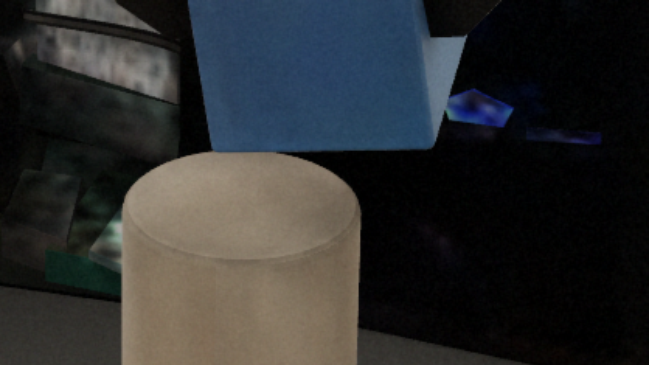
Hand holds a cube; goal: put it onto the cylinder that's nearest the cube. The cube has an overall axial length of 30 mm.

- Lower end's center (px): [342, 91]
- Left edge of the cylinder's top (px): [121, 200]
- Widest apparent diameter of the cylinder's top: 237 px
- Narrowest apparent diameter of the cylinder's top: 114 px
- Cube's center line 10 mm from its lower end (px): [332, 19]
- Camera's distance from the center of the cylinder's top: 59.4 cm
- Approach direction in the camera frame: [0.01, 0.86, 0.50]
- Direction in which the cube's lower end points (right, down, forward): [0.16, 0.83, 0.54]
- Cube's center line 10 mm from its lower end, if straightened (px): [344, 16]
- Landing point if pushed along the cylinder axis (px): [338, 237]
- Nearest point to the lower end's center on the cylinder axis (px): [243, 57]

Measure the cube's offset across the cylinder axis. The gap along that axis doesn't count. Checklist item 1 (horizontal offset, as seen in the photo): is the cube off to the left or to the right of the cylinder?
Right

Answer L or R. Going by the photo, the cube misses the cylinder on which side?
R

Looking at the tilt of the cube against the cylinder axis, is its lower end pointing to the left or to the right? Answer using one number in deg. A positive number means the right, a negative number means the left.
8

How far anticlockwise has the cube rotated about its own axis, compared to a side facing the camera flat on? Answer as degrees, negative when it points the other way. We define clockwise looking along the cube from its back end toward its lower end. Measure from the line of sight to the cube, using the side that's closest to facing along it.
-14

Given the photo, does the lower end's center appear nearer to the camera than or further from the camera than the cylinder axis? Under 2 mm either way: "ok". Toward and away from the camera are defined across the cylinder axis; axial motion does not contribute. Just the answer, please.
Nearer

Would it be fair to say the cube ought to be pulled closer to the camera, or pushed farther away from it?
pushed

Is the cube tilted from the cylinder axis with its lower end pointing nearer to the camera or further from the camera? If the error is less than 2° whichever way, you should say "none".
Further

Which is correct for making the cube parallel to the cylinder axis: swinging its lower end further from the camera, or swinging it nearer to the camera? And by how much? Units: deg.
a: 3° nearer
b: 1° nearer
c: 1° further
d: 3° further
a
